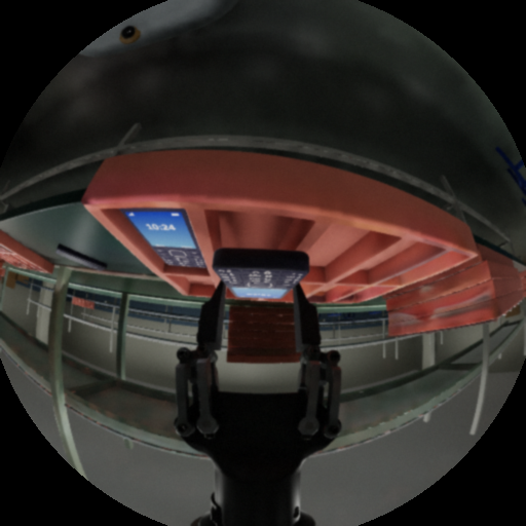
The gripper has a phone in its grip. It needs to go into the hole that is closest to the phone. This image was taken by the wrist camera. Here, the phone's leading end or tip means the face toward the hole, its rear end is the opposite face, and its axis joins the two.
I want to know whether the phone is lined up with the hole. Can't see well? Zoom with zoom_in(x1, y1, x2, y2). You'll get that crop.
zoom_in(140, 100, 420, 380)
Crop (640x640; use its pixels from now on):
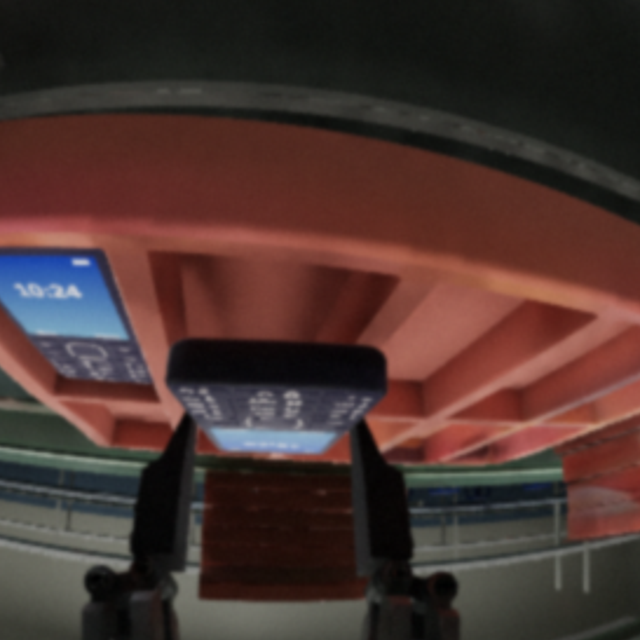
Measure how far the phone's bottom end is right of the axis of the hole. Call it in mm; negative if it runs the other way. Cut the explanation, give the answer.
8.4
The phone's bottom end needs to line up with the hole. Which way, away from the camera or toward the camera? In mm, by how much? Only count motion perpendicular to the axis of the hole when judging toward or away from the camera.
Unclear from this view: probably between 9.0 mm toward and 2.0 mm away. I'd look again from closer, or from another side.
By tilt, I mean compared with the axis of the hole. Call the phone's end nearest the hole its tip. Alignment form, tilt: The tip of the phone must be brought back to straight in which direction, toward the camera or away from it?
The tip must be brought back 3° away from the camera.
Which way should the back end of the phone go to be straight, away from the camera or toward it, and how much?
Toward the camera, 3 degrees.
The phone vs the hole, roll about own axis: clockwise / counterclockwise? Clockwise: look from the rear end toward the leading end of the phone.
counterclockwise
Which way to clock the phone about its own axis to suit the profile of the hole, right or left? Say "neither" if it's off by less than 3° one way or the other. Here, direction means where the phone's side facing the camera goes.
right
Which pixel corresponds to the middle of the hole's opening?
(254, 362)
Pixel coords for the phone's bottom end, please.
(274, 399)
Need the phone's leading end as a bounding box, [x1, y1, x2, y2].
[174, 331, 382, 429]
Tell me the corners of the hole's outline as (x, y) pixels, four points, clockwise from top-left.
(147, 250), (403, 275), (302, 412), (183, 404)
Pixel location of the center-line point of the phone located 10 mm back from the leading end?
(273, 424)
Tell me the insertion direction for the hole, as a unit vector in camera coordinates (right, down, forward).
[0.03, -0.94, 0.34]
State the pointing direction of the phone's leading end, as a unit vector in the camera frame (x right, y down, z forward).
[0.03, -0.95, 0.30]
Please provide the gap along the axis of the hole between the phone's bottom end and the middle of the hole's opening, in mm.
13.7
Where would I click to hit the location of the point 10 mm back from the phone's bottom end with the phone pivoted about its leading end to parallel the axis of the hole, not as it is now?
(273, 424)
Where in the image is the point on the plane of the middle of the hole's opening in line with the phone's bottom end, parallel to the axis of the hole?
(275, 365)
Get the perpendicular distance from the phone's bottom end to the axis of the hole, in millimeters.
8.7
